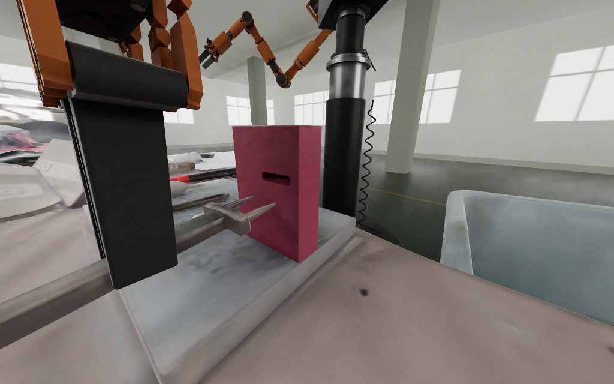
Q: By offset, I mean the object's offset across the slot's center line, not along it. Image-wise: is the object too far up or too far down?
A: Too far down
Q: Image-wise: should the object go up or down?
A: Up
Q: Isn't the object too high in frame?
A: No
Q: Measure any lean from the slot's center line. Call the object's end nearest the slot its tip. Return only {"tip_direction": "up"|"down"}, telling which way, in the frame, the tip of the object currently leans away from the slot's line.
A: {"tip_direction": "up"}
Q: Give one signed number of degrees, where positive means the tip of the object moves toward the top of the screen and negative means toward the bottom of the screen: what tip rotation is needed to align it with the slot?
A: -7
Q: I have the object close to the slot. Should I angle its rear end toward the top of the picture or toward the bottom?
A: Top
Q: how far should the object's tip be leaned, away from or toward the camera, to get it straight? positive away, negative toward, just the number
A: +2°
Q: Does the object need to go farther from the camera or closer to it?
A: Closer to the camera, by 9 mm.
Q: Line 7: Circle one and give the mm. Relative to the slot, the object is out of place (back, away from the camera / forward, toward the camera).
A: Back, away from the camera, 9 mm
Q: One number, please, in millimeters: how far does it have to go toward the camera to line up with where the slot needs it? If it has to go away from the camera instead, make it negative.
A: +9 mm
